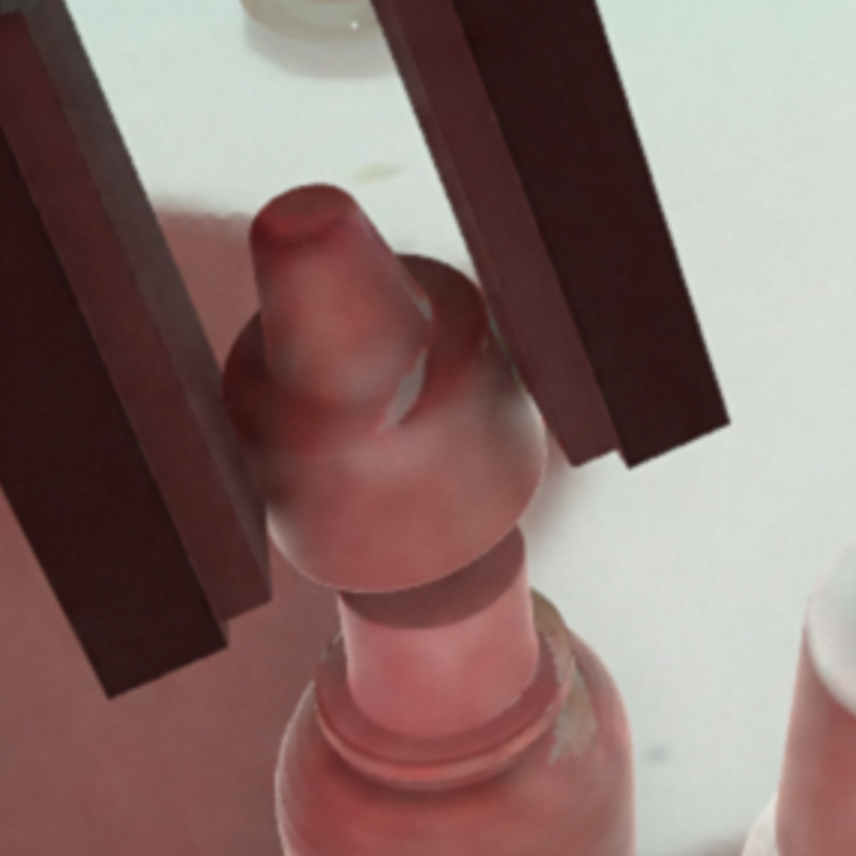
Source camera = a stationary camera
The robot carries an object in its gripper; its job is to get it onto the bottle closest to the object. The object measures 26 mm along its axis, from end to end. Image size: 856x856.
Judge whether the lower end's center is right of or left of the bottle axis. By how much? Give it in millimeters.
0.6 mm left

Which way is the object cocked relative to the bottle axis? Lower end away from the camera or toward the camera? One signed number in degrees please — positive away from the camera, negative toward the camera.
5

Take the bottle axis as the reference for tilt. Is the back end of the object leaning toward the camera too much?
Yes

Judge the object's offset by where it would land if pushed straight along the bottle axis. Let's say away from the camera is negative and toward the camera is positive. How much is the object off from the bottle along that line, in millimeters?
-2.2 mm

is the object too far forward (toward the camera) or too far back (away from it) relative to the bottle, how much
too far back, 2.2 mm

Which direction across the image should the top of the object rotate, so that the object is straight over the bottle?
Right

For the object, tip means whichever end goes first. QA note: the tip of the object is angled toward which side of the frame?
Right

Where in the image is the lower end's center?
[411, 480]

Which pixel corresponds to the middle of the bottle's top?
[430, 558]

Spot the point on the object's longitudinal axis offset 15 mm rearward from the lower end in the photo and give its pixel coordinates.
[350, 333]

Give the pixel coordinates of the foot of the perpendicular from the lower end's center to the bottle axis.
[423, 500]

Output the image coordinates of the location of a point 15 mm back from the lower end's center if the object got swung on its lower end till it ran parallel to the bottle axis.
[388, 310]

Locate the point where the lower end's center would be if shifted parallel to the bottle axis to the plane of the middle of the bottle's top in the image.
[419, 538]
